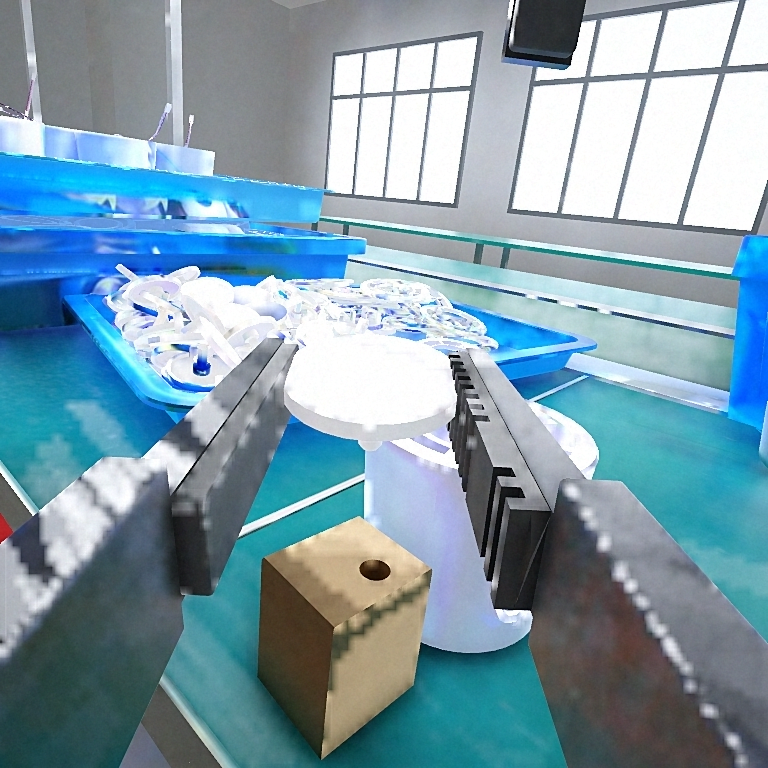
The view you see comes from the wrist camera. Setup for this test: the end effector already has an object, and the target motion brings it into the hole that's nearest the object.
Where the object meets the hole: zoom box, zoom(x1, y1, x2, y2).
zoom(120, 300, 490, 670)
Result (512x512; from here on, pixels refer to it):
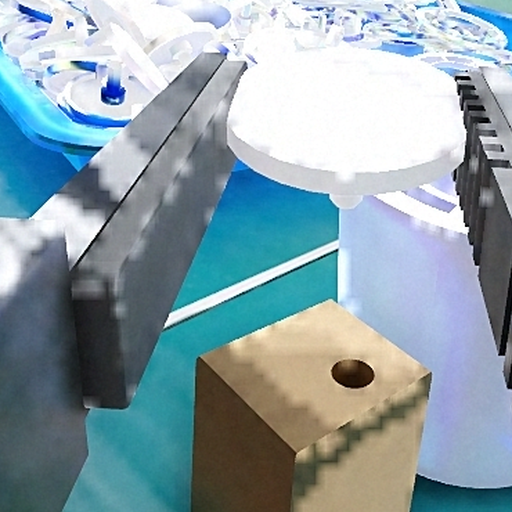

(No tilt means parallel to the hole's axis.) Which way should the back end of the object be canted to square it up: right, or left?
It should be canted right.

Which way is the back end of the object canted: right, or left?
It's canted left.

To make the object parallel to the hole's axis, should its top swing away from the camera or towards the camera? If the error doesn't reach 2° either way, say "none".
Away

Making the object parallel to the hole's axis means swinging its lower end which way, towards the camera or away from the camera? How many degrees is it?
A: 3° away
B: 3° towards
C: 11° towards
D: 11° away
C

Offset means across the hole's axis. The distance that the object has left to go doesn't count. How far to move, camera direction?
1.5 mm toward the camera.

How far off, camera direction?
1.5 mm too far from the camera.

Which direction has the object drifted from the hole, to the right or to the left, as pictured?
It has drifted to the left.

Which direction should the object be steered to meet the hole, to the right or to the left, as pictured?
It should be steered to the right.
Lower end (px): [346, 202]
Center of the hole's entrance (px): [352, 373]
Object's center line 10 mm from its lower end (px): [348, 141]
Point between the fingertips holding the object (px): [351, 103]
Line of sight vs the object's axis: 53°
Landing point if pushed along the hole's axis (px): [328, 363]
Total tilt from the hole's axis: 11°
